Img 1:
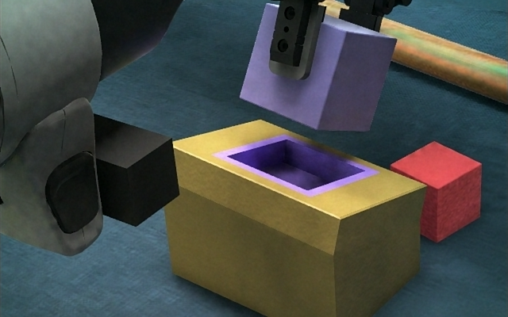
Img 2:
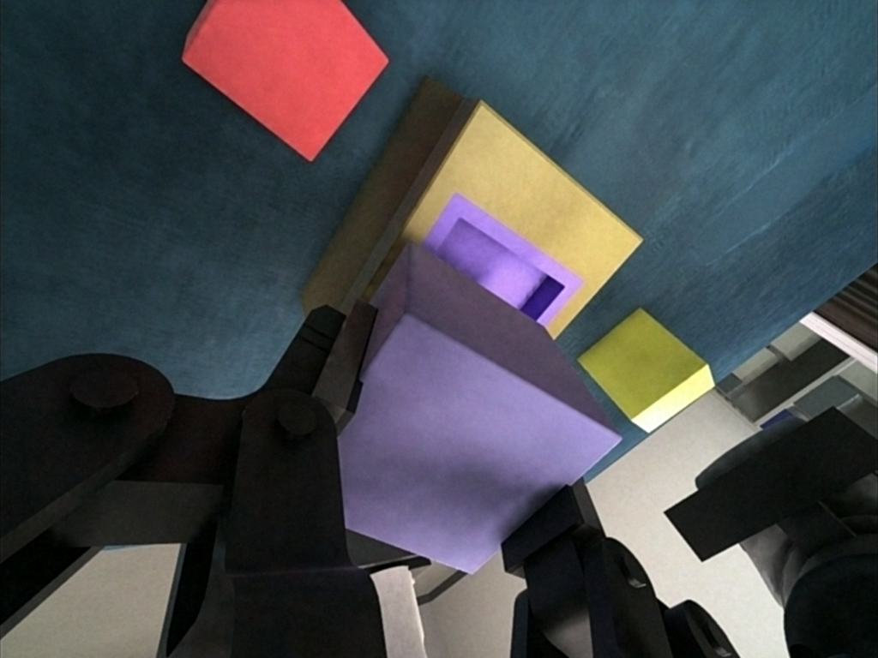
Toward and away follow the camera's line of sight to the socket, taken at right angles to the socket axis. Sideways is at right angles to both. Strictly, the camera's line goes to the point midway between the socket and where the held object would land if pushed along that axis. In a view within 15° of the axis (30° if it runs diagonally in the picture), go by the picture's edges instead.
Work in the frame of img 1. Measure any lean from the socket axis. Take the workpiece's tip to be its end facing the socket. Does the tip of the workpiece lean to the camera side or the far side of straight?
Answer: It leans to the camera side, by 8°.

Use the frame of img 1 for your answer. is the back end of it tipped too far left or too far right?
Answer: right

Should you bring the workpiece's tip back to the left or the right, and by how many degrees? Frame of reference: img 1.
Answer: The right, 7°

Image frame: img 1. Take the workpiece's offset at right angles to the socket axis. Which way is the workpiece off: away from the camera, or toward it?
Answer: away

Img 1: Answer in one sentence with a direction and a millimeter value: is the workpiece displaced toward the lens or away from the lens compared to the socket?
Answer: It is displaced 19 mm away from the lens.
